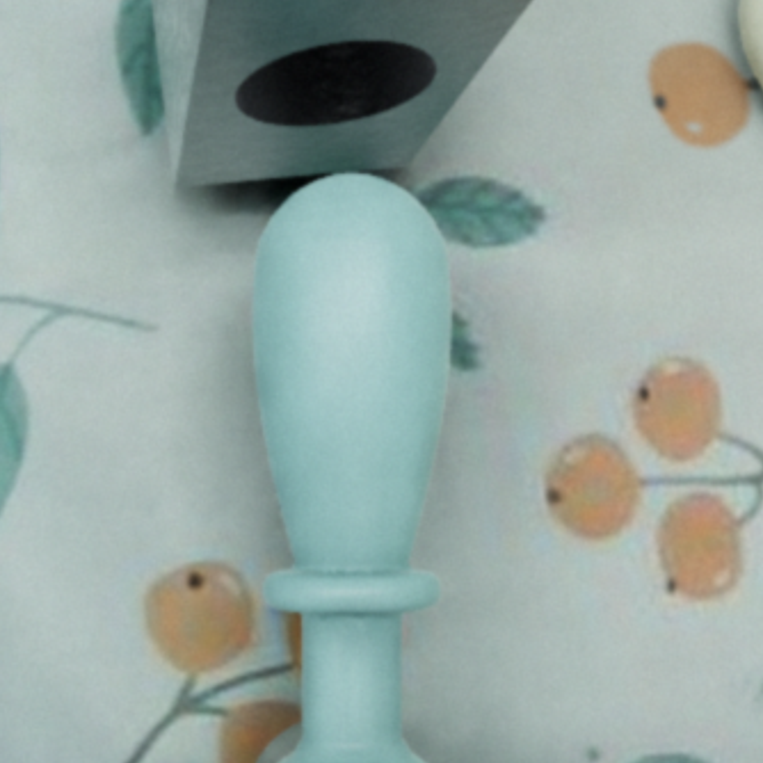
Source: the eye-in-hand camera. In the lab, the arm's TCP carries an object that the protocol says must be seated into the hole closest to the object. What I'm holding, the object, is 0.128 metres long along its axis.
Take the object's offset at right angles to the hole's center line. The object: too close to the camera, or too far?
Too far

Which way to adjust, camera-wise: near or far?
Near.

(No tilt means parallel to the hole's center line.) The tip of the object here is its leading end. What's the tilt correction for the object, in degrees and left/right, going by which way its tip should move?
10.0° left

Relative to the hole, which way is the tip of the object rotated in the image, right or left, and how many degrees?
Right, 10.0 degrees

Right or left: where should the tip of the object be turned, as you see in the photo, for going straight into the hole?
left
